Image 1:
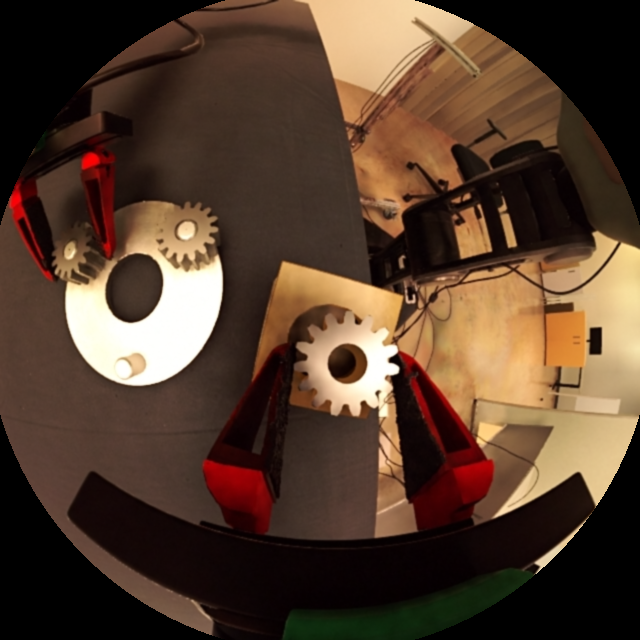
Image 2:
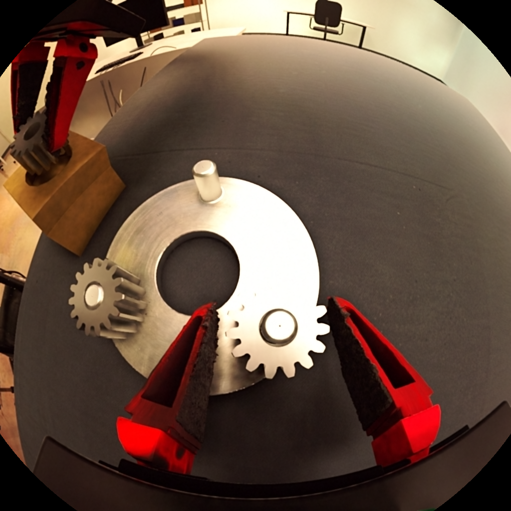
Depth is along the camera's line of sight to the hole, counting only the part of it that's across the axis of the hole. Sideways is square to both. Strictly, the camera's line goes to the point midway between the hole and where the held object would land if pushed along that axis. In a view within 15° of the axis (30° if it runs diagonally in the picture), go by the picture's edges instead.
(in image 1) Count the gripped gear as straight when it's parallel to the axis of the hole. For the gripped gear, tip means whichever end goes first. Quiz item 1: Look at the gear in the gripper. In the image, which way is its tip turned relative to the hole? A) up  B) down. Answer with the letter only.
B
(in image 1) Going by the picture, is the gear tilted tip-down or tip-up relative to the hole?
tip-down
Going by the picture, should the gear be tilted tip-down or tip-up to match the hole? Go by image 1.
tip-up
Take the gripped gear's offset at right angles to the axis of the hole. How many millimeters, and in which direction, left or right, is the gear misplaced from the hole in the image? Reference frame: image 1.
5.5 mm, right
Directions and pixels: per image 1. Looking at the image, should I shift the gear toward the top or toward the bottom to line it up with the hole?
Shift it toward the top of the image.
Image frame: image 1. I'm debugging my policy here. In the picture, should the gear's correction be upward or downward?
Upward
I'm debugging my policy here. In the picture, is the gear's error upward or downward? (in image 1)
Downward
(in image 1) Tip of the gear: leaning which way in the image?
Right
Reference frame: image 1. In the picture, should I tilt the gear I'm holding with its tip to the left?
Yes
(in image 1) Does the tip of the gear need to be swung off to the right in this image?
No.
